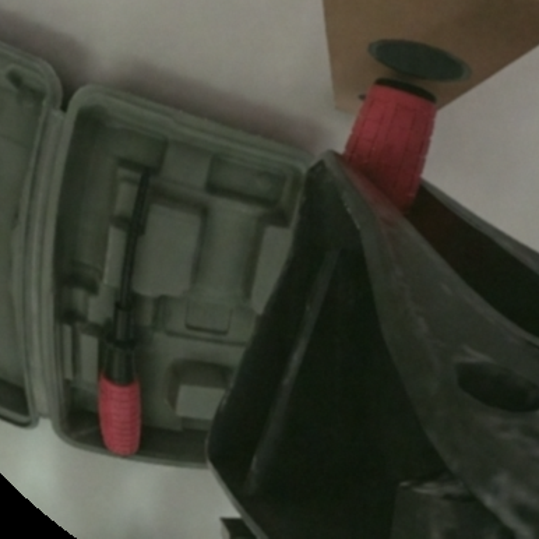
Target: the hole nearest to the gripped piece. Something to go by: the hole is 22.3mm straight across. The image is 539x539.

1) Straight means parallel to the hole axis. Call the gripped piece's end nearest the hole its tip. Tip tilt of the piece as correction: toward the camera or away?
As correction, the tip should be tilted 7° away from the camera.

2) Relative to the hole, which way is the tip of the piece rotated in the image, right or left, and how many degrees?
Right, 3 degrees

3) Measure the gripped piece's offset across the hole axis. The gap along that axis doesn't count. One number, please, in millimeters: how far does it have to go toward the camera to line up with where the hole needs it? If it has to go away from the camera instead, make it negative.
+11.1 mm

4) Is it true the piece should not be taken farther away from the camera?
Yes

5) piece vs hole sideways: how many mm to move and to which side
1.4 mm, right
